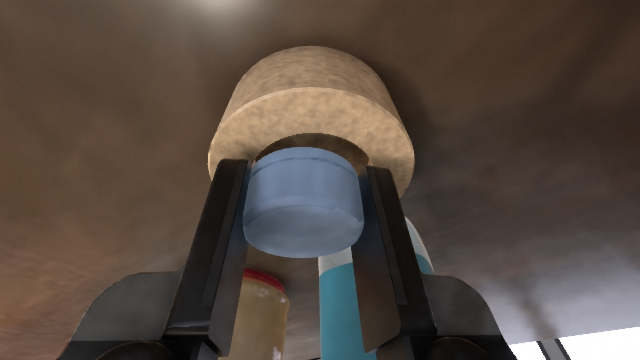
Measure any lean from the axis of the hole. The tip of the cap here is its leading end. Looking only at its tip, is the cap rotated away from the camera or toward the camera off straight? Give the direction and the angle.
Toward the camera, 4.7°
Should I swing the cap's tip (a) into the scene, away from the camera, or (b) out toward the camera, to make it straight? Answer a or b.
a
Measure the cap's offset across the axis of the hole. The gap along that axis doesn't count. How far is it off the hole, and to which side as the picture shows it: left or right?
2.6 mm to the left
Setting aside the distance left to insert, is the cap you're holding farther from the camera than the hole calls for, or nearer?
Nearer
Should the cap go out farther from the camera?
Yes
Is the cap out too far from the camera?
No
